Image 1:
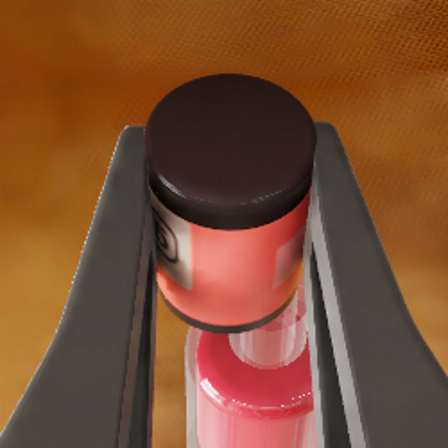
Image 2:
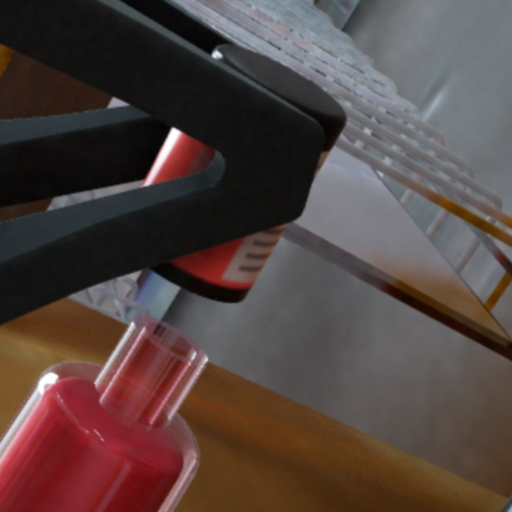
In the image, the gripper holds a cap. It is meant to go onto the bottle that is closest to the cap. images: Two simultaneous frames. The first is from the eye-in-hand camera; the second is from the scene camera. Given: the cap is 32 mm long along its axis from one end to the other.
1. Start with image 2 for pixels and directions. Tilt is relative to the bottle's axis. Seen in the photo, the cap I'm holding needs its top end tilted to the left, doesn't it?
No
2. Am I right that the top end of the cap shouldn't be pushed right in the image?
No
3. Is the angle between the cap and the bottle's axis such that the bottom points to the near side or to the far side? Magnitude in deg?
far side, 2.6°
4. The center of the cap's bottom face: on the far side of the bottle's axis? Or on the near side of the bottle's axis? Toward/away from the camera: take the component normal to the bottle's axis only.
far side
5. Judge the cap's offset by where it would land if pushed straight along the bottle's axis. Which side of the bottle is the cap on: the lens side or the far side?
the far side
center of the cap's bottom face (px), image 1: (227, 270)
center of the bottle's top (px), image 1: (269, 296)
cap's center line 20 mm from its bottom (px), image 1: (229, 190)
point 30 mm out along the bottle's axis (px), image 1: (274, 170)
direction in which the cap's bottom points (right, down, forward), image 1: [-0.08, 0.61, 0.79]
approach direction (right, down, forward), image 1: [-0.05, 0.65, 0.75]
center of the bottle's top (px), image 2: (170, 339)
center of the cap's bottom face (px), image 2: (182, 262)
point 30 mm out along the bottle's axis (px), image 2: (275, 172)
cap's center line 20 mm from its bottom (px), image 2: (245, 149)
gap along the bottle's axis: 9.7 mm
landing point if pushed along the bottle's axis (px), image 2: (149, 315)
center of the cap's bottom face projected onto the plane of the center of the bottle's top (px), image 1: (228, 306)
